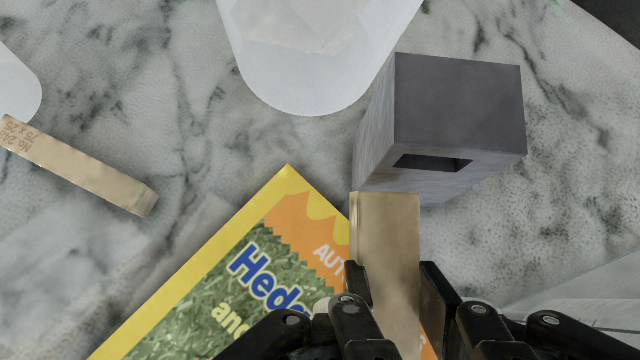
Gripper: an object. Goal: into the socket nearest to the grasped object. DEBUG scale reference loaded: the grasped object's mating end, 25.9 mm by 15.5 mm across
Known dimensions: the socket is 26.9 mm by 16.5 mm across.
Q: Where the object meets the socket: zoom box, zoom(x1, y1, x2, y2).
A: zoom(260, 100, 510, 350)
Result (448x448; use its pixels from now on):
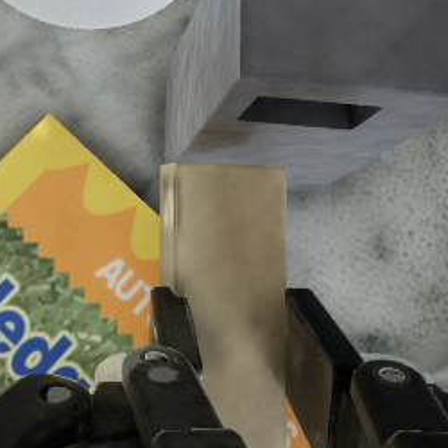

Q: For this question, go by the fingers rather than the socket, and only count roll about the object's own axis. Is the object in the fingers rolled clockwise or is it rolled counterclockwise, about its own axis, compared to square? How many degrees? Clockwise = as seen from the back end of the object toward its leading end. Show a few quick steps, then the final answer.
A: Across its leading end, its midline runs from (166, 163) to (274, 166)
Square in the fingers, that would run from (165, 164) to (276, 166)
So it's rolled about 8° clockwise
So: 8° clockwise

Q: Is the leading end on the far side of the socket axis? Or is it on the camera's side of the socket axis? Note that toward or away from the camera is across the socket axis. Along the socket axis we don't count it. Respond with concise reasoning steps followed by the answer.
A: Leading end at (221, 165), socket at (307, 114)
Gap along the axis ≈ 9.3 mm
Pushed straight in, it lands at (221, 126)
Its miss has a component of 11.9 px away from the camera
Scale that way ≈ 1.41 px/mm
Offset = 11.9 / 1.41 = 8.4 mm
So: Far side

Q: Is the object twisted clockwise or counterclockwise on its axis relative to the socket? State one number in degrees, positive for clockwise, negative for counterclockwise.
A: 4

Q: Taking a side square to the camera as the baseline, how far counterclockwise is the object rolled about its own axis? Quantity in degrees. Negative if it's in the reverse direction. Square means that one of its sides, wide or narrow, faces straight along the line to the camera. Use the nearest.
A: -17

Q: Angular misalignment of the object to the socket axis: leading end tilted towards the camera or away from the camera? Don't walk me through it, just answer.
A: Towards

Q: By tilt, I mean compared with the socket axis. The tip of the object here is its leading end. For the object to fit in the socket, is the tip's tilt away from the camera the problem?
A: No

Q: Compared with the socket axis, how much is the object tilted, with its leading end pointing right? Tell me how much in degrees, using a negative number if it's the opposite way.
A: 1

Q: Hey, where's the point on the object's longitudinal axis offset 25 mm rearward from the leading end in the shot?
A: (219, 275)

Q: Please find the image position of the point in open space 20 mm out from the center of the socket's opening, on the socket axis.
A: (309, 204)

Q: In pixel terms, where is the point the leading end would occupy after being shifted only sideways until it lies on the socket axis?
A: (308, 155)

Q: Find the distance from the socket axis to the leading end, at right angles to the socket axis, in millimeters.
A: 20.6
